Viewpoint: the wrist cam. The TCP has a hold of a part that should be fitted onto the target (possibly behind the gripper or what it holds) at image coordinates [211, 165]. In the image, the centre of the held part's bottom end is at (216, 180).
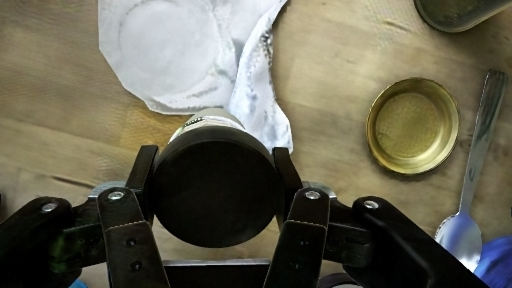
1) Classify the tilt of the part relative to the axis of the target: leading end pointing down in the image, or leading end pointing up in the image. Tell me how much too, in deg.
up, 17°
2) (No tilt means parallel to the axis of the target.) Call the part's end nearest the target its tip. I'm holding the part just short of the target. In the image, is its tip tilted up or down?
Up
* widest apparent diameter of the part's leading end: 123 px
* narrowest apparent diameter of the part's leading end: 104 px
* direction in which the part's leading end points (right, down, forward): [-0.09, -0.43, 0.90]
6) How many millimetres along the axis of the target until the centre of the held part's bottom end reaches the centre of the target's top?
Can't tell exactly from nearly end-on: roughly 15 to 35 mm. A look from the side would help.
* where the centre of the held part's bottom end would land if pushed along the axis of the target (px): (215, 166)
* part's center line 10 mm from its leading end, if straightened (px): (216, 186)
